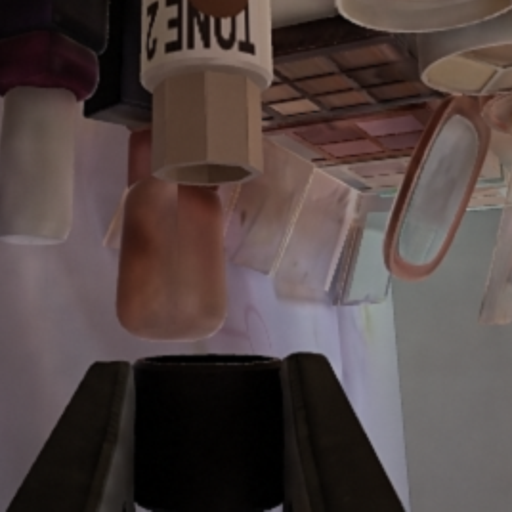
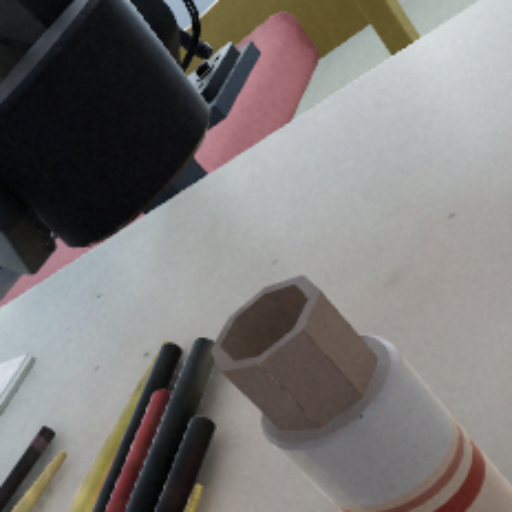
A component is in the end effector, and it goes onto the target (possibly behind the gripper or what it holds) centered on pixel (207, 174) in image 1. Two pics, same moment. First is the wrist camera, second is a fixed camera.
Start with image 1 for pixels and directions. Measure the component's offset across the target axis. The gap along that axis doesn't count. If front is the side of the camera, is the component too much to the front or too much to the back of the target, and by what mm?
Too much to the back, 1.5 mm.
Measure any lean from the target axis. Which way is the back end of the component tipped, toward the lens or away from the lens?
Away from the lens
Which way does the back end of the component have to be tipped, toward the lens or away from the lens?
Toward the lens
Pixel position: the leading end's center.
[208, 358]
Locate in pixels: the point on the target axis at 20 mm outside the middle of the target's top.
[208, 328]
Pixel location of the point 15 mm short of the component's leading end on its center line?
[209, 488]
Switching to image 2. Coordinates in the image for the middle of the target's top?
[261, 323]
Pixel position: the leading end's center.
[135, 181]
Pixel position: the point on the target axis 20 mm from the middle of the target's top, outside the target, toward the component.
[152, 206]
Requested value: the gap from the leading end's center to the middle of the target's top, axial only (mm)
23.7 mm
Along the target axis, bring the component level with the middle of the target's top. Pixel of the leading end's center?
[268, 324]
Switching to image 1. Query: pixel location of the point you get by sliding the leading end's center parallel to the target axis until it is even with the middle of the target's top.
[207, 176]
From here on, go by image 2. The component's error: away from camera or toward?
Toward the camera.
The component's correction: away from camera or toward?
Away from the camera.
